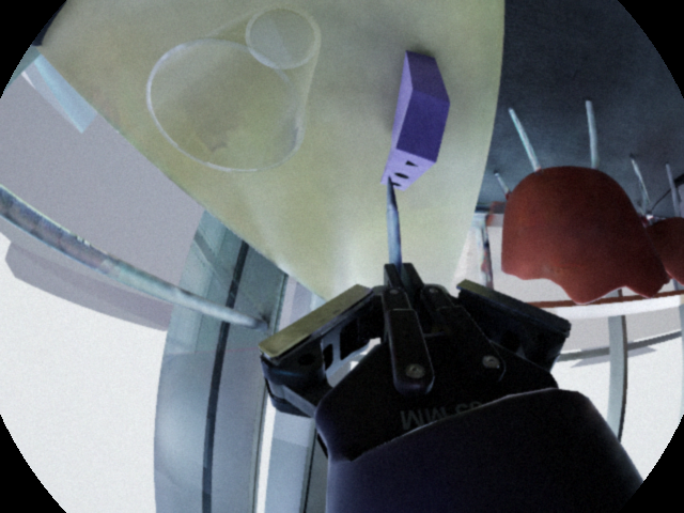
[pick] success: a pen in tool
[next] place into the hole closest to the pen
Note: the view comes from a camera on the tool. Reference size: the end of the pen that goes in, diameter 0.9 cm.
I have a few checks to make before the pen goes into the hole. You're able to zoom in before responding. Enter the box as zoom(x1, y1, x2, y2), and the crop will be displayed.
zoom(340, 130, 450, 240)
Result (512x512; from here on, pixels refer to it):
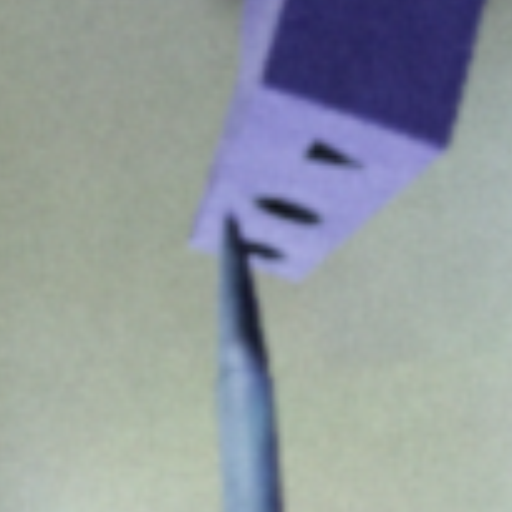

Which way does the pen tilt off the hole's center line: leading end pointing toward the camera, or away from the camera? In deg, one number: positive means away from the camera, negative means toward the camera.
17

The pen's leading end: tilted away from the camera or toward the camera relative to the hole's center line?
away

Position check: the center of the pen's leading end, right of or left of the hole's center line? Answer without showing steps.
left

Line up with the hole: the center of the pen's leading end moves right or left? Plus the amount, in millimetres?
9.2 mm right

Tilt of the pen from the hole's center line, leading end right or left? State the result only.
left

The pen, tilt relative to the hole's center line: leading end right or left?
left
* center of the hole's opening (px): [287, 210]
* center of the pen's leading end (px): [228, 208]
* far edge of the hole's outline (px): [284, 218]
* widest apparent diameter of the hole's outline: 70 px
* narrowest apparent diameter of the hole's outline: 17 px
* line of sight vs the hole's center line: 75°
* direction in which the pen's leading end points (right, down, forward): [-0.01, -0.98, 0.21]
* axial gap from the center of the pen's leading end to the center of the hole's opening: 2.8 mm
